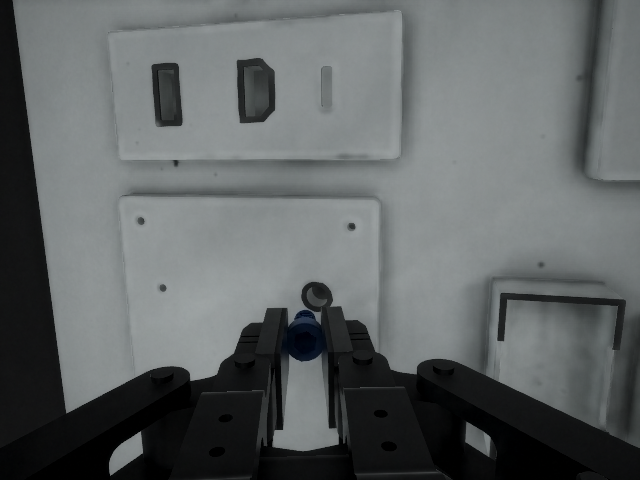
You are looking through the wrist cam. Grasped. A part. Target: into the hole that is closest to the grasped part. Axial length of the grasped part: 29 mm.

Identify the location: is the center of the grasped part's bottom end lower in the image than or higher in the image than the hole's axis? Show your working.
Leading end at (305, 319), hole at (316, 296)
Gap along the axis ≈ 11.4 mm
Pushed straight in, it lands at (312, 309)
Its miss has a component of 13.2 px down in the image
Scale that way ≈ 2.36 px/mm
Offset = 13.2 / 2.36 = 5.6 mm
Answer: Lower

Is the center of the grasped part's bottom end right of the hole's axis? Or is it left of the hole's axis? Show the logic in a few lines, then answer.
Leading end at (305, 319), hole at (316, 296)
Gap along the axis ≈ 11.4 mm
Pushed straight in, it lands at (312, 309)
Its miss has a component of 4.7 px left
Scale that way ≈ 2.42 px/mm
Offset = 4.7 / 2.42 = 1.9 mm
Answer: Left

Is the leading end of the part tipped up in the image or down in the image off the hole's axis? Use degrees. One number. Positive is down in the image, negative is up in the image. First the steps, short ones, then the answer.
Leading end at (305, 319)
20 mm back along its center line: (304, 335)
If it were straight, that would be at (290, 340)
The difference has a component of 6.2 px up in the image
At about 2.76 px/mm, that's 6.2 / 2.76 = 2.2 mm
Its back end leans asin(2.2 / 20) = 6° that way, so its leading end points down in the image
Answer: +6

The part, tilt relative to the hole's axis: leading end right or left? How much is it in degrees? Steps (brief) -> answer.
Leading end at (305, 319)
20 mm back along its center line: (304, 335)
If it were straight, that would be at (290, 340)
The difference has a component of 14.0 px right
At about 2.85 px/mm, that's 14.0 / 2.85 = 4.9 mm
Its back end leans asin(4.9 / 20) = 14° that way, so its leading end points left
Answer: 14° left
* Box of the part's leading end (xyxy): [294, 309, 315, 330]
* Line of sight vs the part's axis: 15°
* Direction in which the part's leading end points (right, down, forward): [-0.03, -0.09, 1.00]
